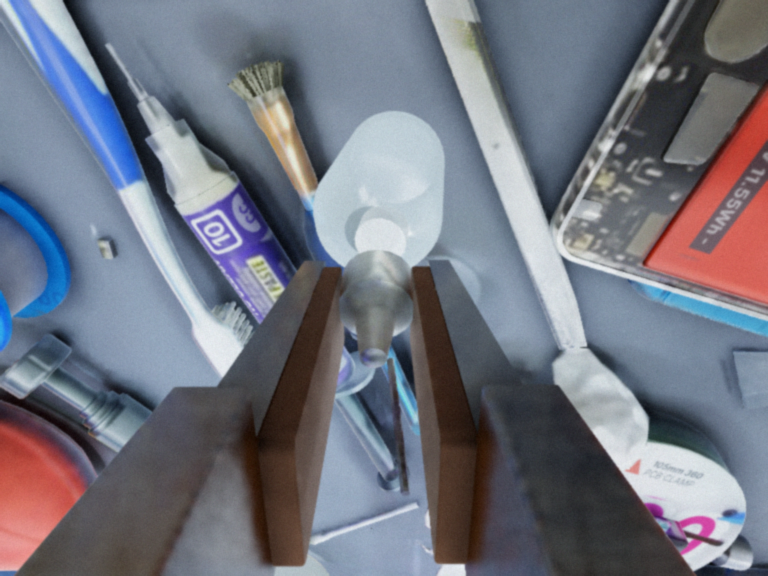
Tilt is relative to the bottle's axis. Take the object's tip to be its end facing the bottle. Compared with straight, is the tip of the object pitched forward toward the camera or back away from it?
The tip is pitched forward toward the camera.

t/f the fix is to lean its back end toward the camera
true

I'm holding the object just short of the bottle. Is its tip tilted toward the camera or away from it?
Toward the camera.

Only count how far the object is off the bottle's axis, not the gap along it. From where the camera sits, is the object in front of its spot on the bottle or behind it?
behind

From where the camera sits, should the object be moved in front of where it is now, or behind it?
in front

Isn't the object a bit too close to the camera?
No

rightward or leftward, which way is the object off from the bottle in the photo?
rightward

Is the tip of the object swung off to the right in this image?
No.
